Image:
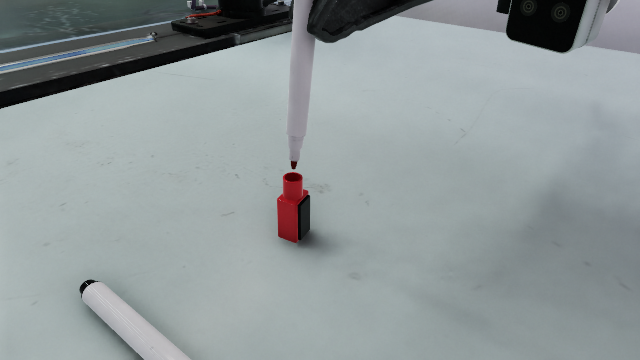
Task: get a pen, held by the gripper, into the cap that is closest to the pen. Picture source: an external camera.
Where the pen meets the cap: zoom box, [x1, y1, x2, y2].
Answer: [240, 110, 340, 210]
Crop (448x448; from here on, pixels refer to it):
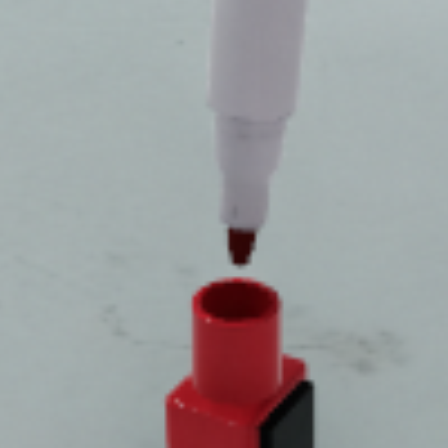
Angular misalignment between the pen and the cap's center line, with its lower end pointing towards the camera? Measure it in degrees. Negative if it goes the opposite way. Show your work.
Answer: Lower end at (239, 264)
20 mm back along its center line: (253, 86)
If it were straight, that would be at (237, 88)
The difference has a component of 2.5 px farther from the camera
At about 4.54 px/mm, that's 2.5 / 4.54 = 0.6 mm
Its top leans asin(0.6 / 20) = 2° that way, so its lower end points closer to the camera
Final answer: 2
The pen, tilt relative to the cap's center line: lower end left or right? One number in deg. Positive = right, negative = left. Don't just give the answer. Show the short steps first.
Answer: Lower end at (239, 264)
20 mm back along its center line: (253, 86)
If it were straight, that would be at (237, 88)
The difference has a component of 16.3 px right
At about 10.33 px/mm, that's 16.3 / 10.33 = 1.6 mm
Its top leans asin(1.6 / 20) = 5° that way, so its lower end points left
Final answer: -5
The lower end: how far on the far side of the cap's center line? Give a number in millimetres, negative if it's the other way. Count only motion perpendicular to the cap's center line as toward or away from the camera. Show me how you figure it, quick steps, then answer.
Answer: Lower end at (239, 264), cap at (235, 301)
Gap along the axis ≈ 2.7 mm
Pushed straight in, it lands at (239, 286)
Its miss has a component of 15.2 px farther from the camera
Scale that way ≈ 5.22 px/mm
Offset = 15.2 / 5.22 = 2.9 mm
Final answer: 2.9
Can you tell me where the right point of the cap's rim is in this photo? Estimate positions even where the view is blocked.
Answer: (272, 300)
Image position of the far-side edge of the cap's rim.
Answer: (235, 281)
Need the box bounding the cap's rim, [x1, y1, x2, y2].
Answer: [199, 282, 271, 321]
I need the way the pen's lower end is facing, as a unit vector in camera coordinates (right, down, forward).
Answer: [-0.10, 0.85, 0.52]
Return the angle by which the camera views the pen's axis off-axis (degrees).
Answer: 60
